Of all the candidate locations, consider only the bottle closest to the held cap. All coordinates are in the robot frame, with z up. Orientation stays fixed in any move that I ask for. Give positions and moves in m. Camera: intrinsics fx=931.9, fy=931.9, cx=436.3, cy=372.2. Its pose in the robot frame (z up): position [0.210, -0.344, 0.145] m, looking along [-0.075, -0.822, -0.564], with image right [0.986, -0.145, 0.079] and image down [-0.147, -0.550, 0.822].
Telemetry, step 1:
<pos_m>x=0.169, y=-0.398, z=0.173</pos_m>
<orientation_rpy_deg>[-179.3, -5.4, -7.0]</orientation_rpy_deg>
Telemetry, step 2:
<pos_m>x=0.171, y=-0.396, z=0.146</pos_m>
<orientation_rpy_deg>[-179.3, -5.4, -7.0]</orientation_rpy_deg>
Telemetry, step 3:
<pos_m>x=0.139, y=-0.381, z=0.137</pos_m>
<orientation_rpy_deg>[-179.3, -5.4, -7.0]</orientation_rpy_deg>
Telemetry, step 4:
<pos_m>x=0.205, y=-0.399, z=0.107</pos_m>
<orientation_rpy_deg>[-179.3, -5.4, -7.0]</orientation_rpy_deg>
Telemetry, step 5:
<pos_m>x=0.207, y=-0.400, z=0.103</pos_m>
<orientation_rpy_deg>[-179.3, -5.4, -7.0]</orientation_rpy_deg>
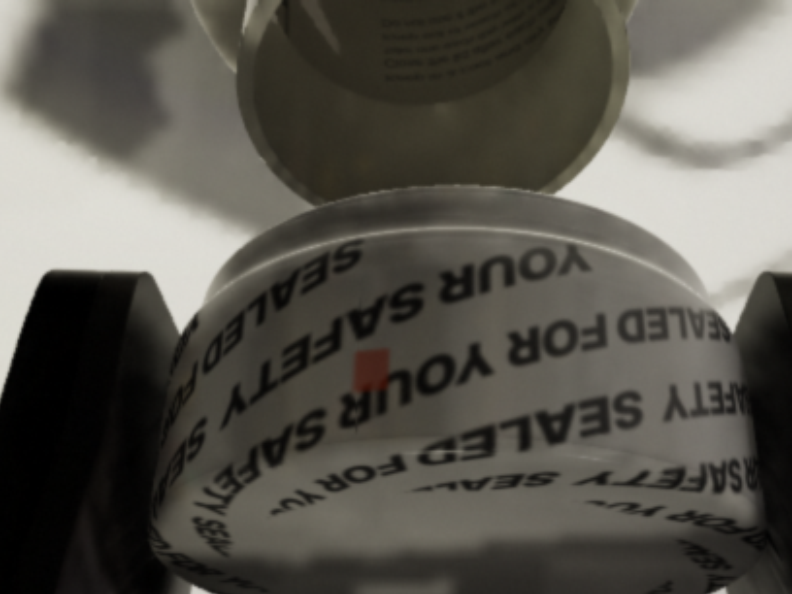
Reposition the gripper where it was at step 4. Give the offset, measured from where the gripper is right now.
x=-0.002, y=0.001, z=0.004
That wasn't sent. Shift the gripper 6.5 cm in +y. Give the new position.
x=0.207, y=-0.335, z=0.103
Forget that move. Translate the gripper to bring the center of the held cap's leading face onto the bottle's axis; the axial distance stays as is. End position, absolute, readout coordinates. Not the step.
x=0.208, y=-0.395, z=0.103
